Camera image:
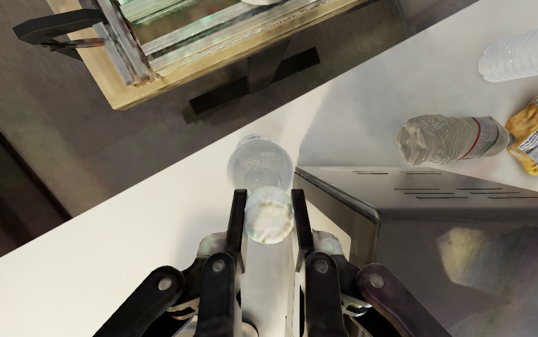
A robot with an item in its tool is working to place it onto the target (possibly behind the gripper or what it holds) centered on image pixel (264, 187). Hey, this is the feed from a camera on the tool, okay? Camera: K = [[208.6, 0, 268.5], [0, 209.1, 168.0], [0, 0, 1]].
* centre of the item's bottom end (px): (268, 208)
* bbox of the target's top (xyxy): [247, 171, 280, 203]
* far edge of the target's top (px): (268, 203)
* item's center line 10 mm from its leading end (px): (269, 218)
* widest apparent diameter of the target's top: 34 px
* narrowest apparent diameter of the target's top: 32 px
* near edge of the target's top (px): (260, 171)
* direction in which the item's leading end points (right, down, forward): [-0.01, -0.30, 0.95]
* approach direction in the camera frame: [-0.10, -0.20, 0.97]
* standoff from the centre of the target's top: 33.9 mm
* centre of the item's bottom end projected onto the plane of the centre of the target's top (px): (264, 190)
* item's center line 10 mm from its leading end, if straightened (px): (270, 216)
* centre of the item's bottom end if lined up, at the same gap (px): (268, 205)
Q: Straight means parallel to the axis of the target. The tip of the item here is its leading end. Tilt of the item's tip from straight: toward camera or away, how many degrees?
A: Toward, 5°
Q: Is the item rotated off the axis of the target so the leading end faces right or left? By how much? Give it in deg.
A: right, 6°
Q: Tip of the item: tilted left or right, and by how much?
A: Right by 6°
